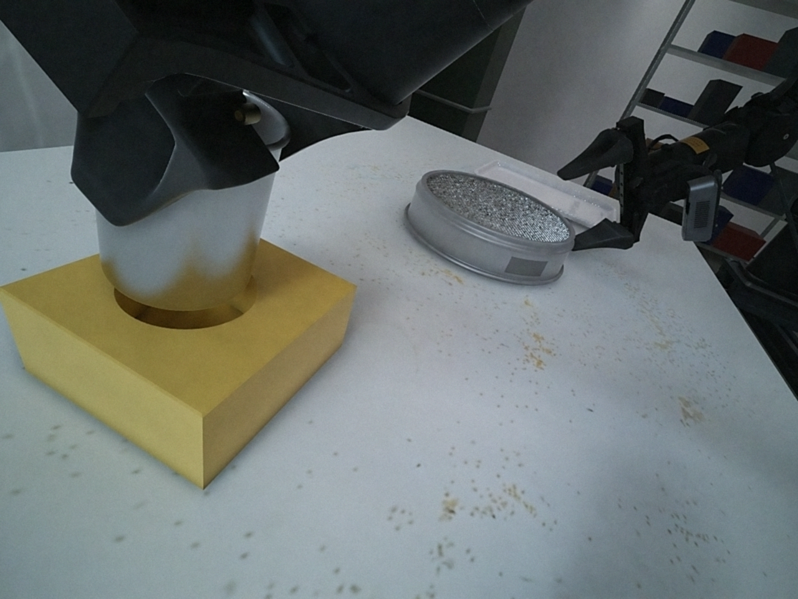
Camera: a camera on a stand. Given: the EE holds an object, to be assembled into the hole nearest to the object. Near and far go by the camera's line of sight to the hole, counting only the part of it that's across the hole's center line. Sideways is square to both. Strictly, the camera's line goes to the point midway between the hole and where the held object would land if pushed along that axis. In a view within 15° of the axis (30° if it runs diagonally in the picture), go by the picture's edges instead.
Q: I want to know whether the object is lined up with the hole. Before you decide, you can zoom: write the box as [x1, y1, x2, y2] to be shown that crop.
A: [50, 130, 320, 400]
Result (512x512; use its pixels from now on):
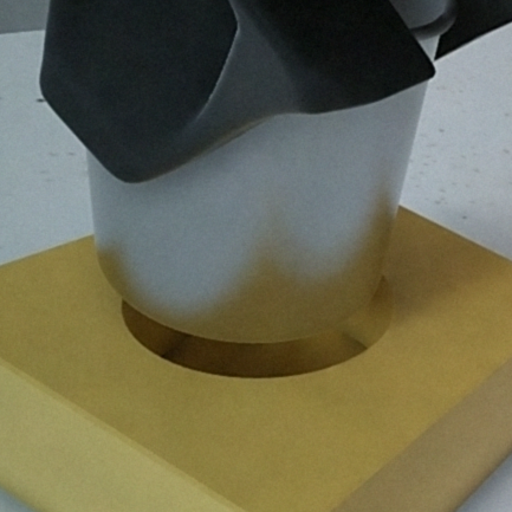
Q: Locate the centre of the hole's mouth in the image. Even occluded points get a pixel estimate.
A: x=268, y=298
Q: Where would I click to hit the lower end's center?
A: x=250, y=262
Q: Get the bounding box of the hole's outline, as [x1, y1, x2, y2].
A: [121, 234, 394, 377]
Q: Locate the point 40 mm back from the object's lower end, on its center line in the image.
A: x=261, y=126
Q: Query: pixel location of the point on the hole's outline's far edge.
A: x=265, y=234
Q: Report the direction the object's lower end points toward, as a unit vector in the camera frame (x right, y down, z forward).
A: [-0.38, 0.72, 0.58]
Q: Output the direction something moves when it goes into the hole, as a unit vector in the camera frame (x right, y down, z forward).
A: [-0.27, 0.79, 0.55]
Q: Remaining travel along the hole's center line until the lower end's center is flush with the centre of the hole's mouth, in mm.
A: 12 mm
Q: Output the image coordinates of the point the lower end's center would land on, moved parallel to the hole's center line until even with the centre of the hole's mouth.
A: x=251, y=300
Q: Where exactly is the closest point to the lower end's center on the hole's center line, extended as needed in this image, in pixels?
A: x=267, y=260
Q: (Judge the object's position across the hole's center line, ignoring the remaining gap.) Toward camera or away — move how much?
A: 1 mm away from the camera.
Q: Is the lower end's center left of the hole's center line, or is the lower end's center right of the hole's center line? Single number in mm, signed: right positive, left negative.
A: -4
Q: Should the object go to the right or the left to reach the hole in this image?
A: The right
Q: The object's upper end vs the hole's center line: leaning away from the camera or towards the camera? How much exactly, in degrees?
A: Towards, 6.1°
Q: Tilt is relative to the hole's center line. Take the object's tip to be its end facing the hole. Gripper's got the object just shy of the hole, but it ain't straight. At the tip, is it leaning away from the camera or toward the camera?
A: Away
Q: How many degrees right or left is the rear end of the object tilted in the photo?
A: 4.9° right.
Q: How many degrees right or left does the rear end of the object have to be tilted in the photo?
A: 4.9° left.
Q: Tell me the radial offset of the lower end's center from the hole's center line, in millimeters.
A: 4 mm
